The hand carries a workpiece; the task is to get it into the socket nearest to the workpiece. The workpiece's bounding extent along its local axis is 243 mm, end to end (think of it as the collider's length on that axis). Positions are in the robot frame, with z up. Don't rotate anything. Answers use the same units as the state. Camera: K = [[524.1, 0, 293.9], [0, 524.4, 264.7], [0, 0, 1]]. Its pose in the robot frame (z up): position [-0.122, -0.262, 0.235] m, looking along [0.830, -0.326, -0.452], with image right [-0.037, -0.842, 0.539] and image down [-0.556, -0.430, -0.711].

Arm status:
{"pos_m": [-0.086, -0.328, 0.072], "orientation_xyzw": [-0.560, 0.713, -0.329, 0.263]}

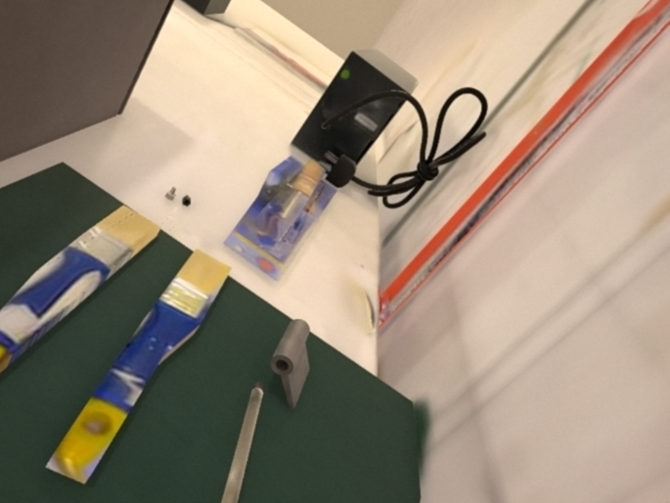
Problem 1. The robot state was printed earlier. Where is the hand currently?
[-0.086, -0.328, 0.072]
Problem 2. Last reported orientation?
[-0.560, 0.713, -0.329, 0.263]
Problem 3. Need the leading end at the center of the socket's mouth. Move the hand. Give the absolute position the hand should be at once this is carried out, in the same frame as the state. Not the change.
[-0.071, -0.339, 0.077]
